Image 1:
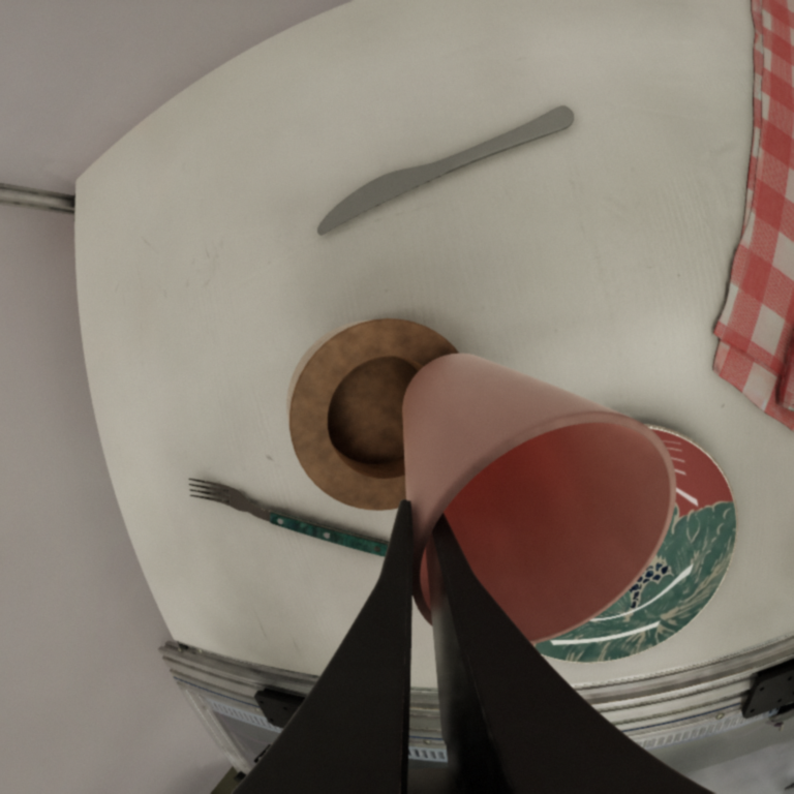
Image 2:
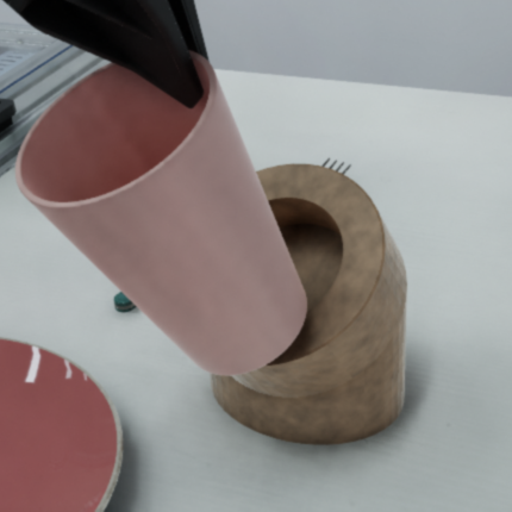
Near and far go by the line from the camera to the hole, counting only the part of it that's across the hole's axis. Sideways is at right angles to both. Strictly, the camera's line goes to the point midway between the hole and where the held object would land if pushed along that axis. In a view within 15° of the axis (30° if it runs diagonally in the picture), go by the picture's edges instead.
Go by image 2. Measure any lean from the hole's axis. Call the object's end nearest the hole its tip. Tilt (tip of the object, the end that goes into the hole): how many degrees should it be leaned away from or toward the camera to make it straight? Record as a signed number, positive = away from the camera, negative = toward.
13°
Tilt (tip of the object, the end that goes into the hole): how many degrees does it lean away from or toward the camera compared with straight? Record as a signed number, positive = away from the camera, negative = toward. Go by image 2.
-13°
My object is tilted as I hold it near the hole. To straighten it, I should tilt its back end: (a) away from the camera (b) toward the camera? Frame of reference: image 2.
b
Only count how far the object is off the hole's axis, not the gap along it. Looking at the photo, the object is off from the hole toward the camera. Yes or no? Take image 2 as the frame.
Yes
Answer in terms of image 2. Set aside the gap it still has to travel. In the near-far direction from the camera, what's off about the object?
It's too near the camera.
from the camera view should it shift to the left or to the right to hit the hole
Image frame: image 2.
to the right
